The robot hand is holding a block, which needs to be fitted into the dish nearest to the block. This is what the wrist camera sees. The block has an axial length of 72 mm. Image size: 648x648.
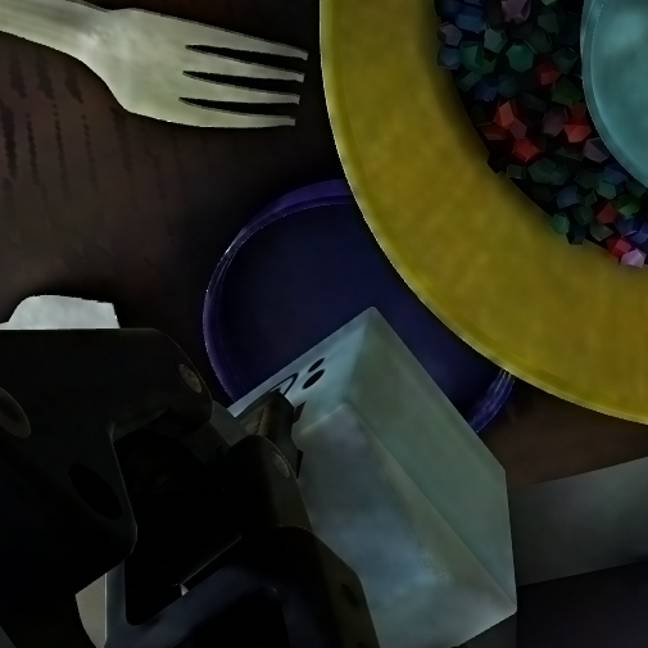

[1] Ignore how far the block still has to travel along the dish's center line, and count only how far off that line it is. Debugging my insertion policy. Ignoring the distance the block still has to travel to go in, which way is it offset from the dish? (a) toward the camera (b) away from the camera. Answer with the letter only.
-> a
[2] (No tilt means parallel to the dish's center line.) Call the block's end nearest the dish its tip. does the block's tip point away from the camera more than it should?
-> yes
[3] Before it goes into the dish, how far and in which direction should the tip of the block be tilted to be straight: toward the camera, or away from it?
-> 15° toward the camera
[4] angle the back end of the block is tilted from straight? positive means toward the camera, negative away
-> +15°
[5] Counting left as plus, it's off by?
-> -4.5 mm
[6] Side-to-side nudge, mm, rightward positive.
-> -4.5 mm
